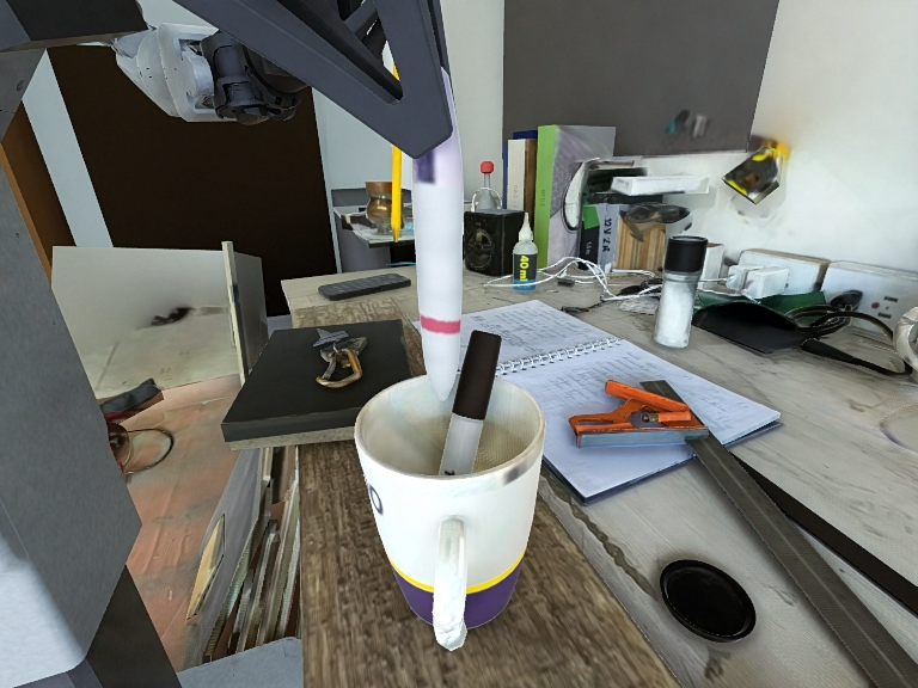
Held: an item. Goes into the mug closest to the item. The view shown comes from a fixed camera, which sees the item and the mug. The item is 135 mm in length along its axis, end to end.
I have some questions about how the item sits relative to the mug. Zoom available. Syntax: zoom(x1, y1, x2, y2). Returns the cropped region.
zoom(220, 210, 590, 580)
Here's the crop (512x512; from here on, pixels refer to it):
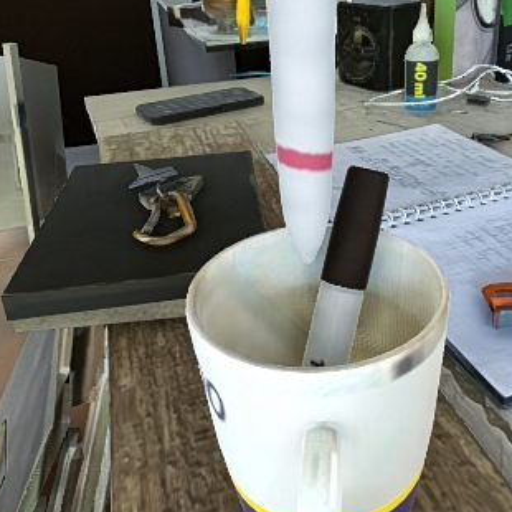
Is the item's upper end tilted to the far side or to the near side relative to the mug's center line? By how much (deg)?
17° to the near side
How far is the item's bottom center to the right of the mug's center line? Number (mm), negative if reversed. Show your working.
Bottom at (307, 263), mug at (317, 285)
Gap along the axis ≈ 1.4 mm
Pushed straight in, it lands at (307, 266)
Its miss has a component of 8.7 px left
Scale that way ≈ 2.97 px/mm
Offset = 8.7 / 2.97 = 2.9 mm
=> -2.9
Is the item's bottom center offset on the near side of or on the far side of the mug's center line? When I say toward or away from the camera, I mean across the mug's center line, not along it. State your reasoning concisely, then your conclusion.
Bottom at (307, 263), mug at (317, 285)
Gap along the axis ≈ 1.4 mm
Pushed straight in, it lands at (307, 266)
Its miss has a component of 19.6 px to the far side
Scale that way ≈ 1.58 px/mm
Offset = 19.6 / 1.58 = 12.4 mm
=> Far side
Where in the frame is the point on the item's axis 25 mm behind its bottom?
(306, 209)
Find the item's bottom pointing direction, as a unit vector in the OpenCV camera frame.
[-0.01, 0.77, 0.64]
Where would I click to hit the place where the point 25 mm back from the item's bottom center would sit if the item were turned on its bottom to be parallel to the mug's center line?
(304, 197)
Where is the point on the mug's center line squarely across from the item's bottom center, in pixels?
(317, 282)
